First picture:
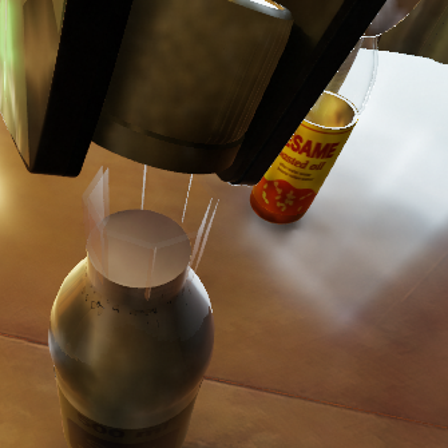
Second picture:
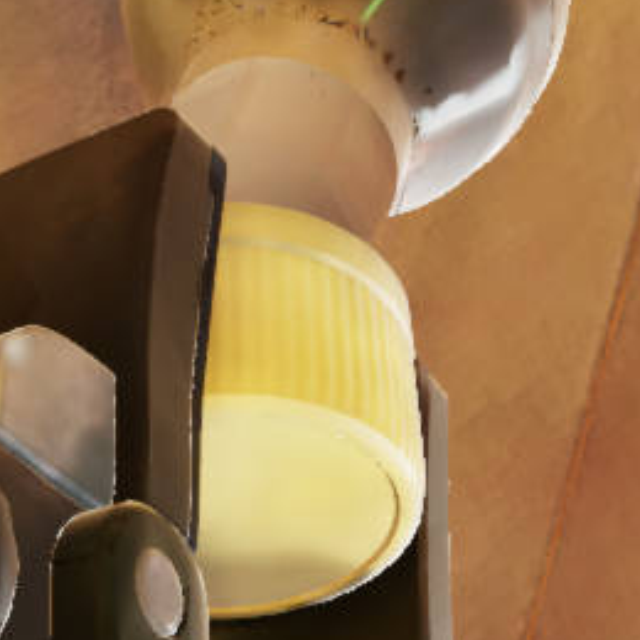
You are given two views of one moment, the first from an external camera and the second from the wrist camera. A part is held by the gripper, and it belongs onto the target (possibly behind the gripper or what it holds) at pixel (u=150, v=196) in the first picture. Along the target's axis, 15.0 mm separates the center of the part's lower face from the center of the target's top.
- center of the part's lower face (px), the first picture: (145, 121)
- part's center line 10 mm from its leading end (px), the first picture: (165, 55)
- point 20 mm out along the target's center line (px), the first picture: (161, 96)
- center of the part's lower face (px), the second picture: (219, 333)
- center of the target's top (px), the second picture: (243, 260)
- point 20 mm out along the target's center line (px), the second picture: (196, 387)
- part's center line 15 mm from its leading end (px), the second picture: (221, 471)
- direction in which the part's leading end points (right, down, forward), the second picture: [-0.03, -0.73, 0.68]
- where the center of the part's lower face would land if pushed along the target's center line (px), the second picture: (253, 241)
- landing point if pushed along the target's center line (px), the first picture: (140, 192)

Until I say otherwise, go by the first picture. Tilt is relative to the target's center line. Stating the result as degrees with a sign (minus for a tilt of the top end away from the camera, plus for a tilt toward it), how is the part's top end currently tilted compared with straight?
-12°

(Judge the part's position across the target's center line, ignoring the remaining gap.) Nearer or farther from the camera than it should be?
farther

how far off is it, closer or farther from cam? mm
farther, 1.1 mm

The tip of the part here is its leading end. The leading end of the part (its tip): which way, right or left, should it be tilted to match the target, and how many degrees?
Right, 13°

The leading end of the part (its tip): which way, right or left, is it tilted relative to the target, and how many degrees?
Left, 13°
